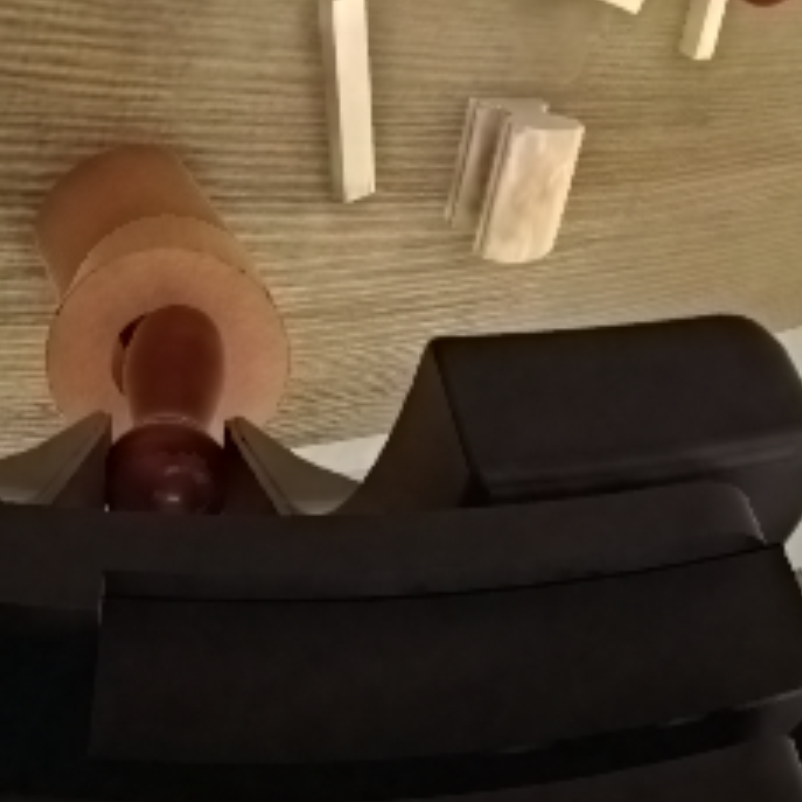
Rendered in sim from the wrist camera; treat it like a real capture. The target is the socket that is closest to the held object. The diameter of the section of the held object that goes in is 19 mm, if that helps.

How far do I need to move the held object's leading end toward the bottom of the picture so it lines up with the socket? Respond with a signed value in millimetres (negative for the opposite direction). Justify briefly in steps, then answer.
Leading end at (177, 344), socket at (167, 363)
Gap along the axis ≈ 1.3 mm
Pushed straight in, it lands at (177, 343)
Its miss has a component of 20.3 px toward the top of the picture
Scale that way ≈ 4.69 px/mm
Offset = 20.3 / 4.69 = 4.3 mm
Answer: +4.3
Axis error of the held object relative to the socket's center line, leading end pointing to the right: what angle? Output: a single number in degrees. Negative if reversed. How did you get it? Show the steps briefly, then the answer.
Leading end at (177, 344)
50 mm back along its center line: (171, 446)
If it were straight, that would be at (179, 418)
The difference has a component of 8.6 px to the left
At about 6.59 px/mm, that's 8.6 / 6.59 = 1.3 mm
Its tail end leans asin(1.3 / 50) = 1° that way, so its leading end points to the right
Answer: +1
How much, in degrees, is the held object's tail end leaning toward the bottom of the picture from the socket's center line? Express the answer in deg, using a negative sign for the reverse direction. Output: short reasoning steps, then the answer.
Leading end at (177, 344)
50 mm back along its center line: (171, 446)
If it were straight, that would be at (179, 418)
The difference has a component of 28.4 px toward the bottom of the picture
At about 5.9 px/mm, that's 28.4 / 5.9 = 4.8 mm
Its tail end leans asin(4.8 / 50) = 6° that way, so its leading end points toward the top of the picture
Answer: +6
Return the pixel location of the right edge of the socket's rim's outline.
(225, 362)
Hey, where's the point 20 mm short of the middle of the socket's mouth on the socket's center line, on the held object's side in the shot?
(167, 390)
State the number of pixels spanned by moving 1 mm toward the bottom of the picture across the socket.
4.7
